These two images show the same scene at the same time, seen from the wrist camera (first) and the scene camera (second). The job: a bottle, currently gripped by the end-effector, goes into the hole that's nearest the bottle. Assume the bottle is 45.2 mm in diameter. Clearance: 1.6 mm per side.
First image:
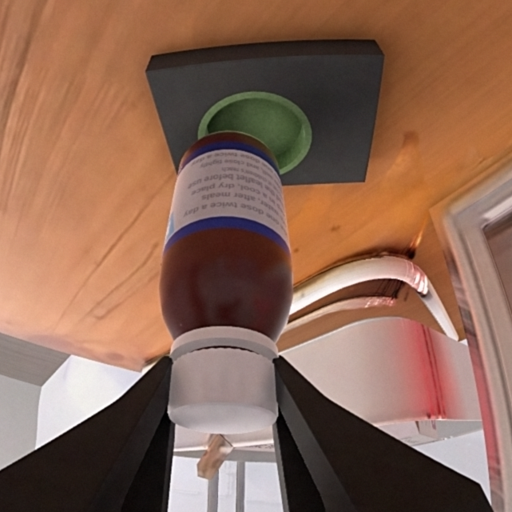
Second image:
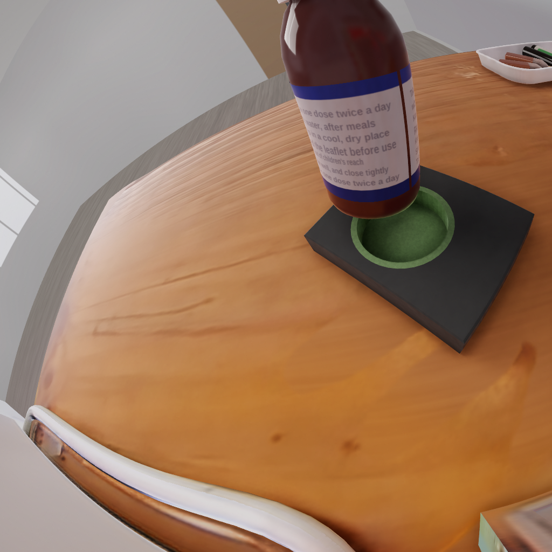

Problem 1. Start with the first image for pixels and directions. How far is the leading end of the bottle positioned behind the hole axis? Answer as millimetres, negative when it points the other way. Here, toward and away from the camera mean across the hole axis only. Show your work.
The first image: leading end at (229, 169), hole at (254, 139)
The second image: leading end at (374, 190), hole at (401, 221)
Let g be the gap along the axis, d the offset away from the first image's camera, and s the offset to the right in the first image
s ≈ -11.9 mm
In the first image it looks 13.5 mm out along the axis: 0.63 g + 0.77 d + 0.04 s = 13.5
In the second image it looks 17.2 mm out along the axis: 0.65 g - 0.5 d - 0.58 s = 17.2
Solving: g = 18.3 mm, d = 3.2 mm
Final answer: 3.2
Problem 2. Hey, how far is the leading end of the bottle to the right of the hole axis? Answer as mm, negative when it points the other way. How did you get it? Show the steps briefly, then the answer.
Leading end at (229, 169), hole at (254, 139)
Gap along the axis ≈ 18.3 mm
Pushed straight in, it lands at (230, 144)
Its miss has a component of 24.6 px to the left
Scale that way ≈ 2.06 px/mm
Offset = 24.6 / 2.06 = 11.9 mm
Final answer: -11.9
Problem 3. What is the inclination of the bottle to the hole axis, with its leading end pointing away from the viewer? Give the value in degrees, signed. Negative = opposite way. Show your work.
Leading end at (229, 169)
50 mm back along its center line: (227, 251)
If it were straight, that would be at (225, 263)
The difference has a component of 10.7 px toward the viewer
At about 1.49 px/mm, that's 10.7 / 1.49 = 7.2 mm
Its tail end leans asin(7.2 / 50) = 8° that way, so its leading end points away from the viewer
Final answer: 8
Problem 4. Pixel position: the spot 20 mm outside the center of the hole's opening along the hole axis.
(255, 167)
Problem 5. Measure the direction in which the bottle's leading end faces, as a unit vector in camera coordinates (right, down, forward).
[0.01, -0.72, 0.69]
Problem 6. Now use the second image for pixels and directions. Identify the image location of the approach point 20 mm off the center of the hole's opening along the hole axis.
(395, 194)
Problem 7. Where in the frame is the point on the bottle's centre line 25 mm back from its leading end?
(366, 146)
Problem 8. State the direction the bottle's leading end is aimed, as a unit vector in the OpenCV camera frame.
[0.34, 0.57, 0.74]
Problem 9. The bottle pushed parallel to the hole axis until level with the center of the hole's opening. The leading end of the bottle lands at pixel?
(381, 215)
